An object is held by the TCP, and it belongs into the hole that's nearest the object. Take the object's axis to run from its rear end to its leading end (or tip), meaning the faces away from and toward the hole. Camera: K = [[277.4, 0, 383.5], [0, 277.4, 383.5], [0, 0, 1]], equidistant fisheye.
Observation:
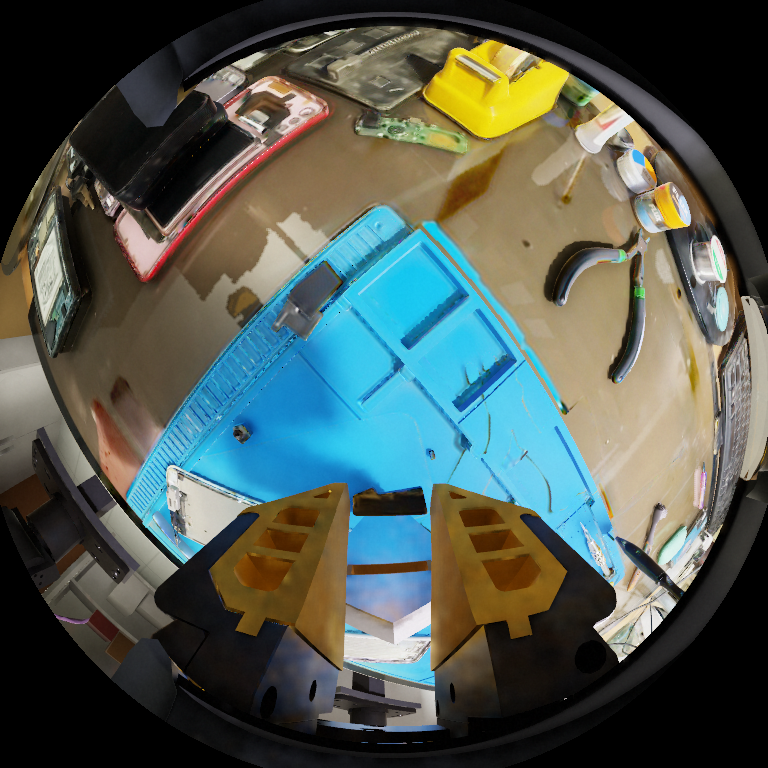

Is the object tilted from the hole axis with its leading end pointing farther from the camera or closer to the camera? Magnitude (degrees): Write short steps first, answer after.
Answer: Leading end at (390,514)
10 mm back along its center line: (389,490)
If it were straight, that would be at (389,492)
The difference has a component of 2.3 px farther from the camera
At about 1.55 px/mm, that's 2.3 / 1.55 = 1.5 mm
Its rear end leans asin(1.5 / 10) = 9° that way, so its leading end points closer to the camera
Answer: closer, 9 deg

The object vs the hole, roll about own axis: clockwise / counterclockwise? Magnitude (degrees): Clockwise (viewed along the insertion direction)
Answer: clockwise, 3 deg

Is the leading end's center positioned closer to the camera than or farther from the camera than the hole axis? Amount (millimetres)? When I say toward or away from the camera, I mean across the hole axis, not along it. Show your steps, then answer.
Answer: Leading end at (390,514), hole at (389,568)
Gap along the axis ≈ 24.5 mm
Pushed straight in, it lands at (392,559)
Its miss has a component of 8.8 px farther from the camera
Scale that way ≈ 1.75 px/mm
Offset = 8.8 / 1.75 = 5.0 mm
Answer: farther, 5.0 mm

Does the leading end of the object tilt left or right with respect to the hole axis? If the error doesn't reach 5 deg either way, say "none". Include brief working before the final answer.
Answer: Leading end at (390,514)
10 mm back along its center line: (389,490)
If it were straight, that would be at (389,492)
The difference has a component of 0.5 px right
At about 2.89 px/mm, that's 0.5 / 2.89 = 0.2 mm
Its rear end leans asin(0.2 / 10) = 1° that way, so its leading end points left
Answer: none

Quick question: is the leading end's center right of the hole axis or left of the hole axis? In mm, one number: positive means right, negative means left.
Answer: 1.3
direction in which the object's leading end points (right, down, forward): [0.03, 1.00, 0.05]
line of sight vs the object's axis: 60 deg
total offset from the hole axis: 5.2 mm
